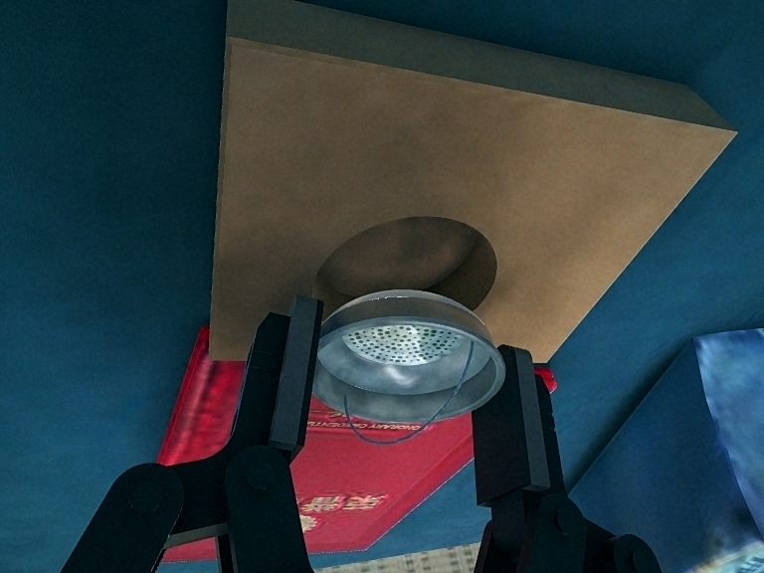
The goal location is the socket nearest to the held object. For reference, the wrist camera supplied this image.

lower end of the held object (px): (402, 331)
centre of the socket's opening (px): (406, 287)
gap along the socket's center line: 10.8 mm
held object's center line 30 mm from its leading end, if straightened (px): (427, 432)
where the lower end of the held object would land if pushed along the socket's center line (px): (395, 301)
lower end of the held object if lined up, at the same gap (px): (414, 318)

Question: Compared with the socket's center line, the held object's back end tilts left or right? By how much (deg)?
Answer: left, 11.3 degrees

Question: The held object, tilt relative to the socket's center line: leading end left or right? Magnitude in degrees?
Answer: right, 11.3 degrees

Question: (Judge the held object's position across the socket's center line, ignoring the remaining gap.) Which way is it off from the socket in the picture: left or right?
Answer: Left

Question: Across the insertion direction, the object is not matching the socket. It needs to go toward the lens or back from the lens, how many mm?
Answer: Toward the lens, 4.6 mm.

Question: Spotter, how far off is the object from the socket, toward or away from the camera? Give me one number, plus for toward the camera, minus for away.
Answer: -4.6 mm
